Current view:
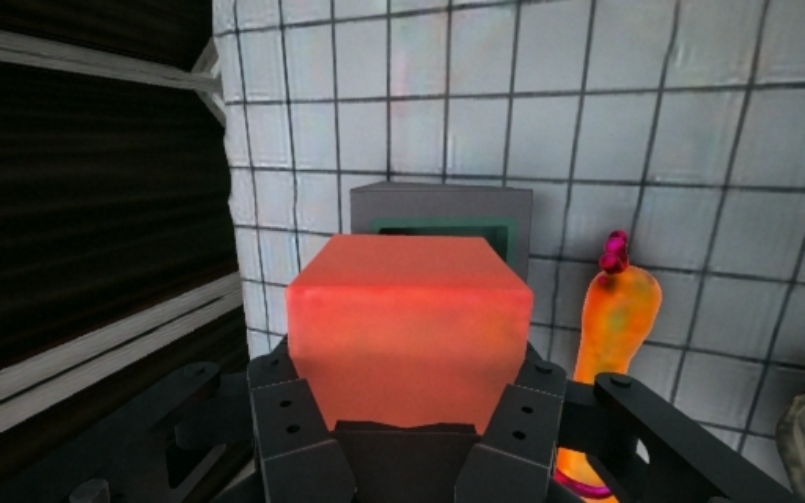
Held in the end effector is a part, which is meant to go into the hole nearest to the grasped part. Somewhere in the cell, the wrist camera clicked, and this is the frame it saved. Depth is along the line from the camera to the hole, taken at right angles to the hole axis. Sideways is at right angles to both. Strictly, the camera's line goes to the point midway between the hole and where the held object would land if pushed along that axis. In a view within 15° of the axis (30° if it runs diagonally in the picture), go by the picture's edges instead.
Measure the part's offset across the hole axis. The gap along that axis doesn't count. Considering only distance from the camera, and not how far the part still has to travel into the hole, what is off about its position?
It is too close to the camera

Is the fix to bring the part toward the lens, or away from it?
Away from the lens, 12.2 mm.

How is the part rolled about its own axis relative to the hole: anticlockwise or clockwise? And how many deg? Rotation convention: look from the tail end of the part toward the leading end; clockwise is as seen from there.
1° clockwise

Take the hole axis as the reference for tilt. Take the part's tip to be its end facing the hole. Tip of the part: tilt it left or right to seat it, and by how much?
Left by 9°

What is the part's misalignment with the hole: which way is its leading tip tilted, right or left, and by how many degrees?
Right, 9 degrees
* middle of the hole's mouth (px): (443, 290)
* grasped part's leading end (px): (406, 304)
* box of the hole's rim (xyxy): [378, 225, 508, 353]
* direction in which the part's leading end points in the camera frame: [0.02, -0.28, 0.96]
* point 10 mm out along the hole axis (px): (448, 295)
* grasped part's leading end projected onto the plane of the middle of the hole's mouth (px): (400, 290)
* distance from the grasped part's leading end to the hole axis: 0.0236 m
